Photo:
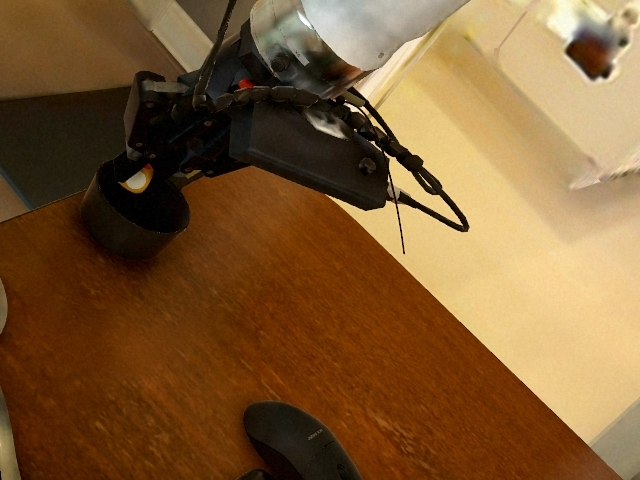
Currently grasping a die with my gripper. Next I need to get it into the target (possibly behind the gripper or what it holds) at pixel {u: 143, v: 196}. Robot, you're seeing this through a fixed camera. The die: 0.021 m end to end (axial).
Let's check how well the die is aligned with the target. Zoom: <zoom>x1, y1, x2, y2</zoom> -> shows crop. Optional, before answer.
<zoom>0, 70, 240, 310</zoom>
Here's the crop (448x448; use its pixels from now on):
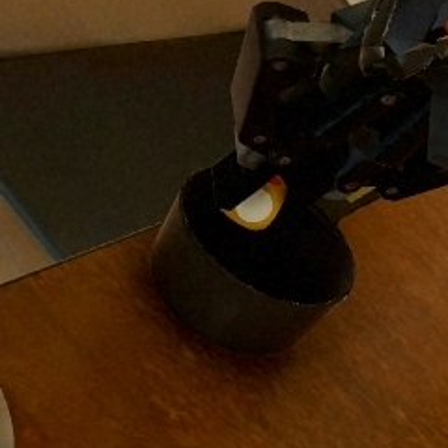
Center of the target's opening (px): [267, 235]
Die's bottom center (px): [239, 216]
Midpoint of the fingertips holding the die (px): [244, 199]
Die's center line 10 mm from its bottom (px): [251, 196]
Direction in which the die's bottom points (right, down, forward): [-0.56, 0.78, 0.27]
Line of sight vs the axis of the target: 58°
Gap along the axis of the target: 2.4 mm
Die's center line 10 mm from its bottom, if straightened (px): [251, 199]

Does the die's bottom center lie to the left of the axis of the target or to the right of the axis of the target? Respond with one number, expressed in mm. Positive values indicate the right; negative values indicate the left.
-14.4

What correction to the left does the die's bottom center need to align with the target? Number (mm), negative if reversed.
-14.4

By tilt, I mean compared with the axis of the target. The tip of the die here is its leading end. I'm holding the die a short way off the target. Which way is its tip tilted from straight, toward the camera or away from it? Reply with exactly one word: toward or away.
toward

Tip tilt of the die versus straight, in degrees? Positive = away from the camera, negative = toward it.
-14°

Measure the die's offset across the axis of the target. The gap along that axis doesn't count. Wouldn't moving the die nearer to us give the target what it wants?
No

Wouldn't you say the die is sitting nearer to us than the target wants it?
Yes
